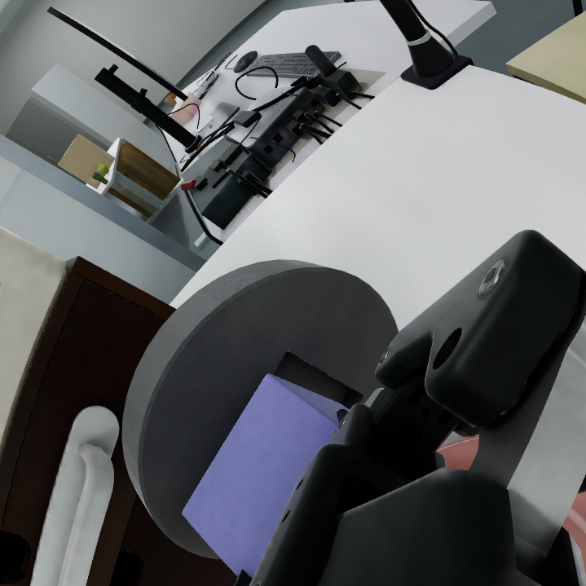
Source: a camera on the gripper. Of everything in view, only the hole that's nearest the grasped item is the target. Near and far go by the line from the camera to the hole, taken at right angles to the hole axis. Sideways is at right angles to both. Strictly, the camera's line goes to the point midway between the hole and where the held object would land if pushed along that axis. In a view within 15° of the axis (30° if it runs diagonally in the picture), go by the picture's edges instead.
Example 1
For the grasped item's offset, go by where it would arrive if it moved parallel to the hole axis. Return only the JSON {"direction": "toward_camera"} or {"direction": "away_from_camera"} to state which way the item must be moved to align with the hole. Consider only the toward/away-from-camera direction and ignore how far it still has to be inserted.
{"direction": "away_from_camera"}
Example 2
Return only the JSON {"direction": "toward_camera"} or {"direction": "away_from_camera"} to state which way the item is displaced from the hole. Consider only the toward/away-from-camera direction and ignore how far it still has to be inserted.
{"direction": "toward_camera"}
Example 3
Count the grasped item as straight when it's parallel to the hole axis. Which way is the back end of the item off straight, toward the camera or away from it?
Away from the camera, by 14°.
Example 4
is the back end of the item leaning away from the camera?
yes
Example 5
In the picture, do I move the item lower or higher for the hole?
Move it higher in the picture.
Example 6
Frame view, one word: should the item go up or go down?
up
